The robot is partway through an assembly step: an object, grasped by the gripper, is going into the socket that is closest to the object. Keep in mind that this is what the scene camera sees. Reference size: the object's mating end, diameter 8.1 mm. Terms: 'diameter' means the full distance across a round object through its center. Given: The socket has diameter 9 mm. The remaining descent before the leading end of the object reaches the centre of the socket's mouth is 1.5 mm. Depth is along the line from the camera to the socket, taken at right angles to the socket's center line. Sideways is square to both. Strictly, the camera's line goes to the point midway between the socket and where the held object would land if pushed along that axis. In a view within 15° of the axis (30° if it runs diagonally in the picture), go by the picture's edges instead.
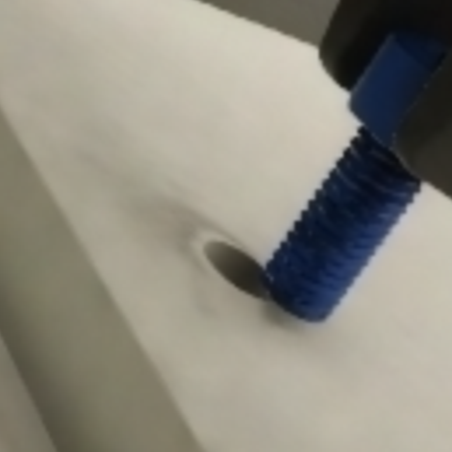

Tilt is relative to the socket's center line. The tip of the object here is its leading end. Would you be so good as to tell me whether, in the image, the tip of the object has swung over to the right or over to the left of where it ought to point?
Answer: It has swung 3.5° over to the right.
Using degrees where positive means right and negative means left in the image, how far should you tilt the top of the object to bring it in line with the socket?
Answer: 3.5°
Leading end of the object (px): [292, 297]
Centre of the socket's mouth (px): [241, 268]
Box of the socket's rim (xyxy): [204, 239, 278, 298]
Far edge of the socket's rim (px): [252, 256]
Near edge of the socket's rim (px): [230, 281]
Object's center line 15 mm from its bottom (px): [375, 179]
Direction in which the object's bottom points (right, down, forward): [-0.43, 0.78, 0.45]
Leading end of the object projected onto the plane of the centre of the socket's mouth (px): [283, 308]
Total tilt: 4.1°
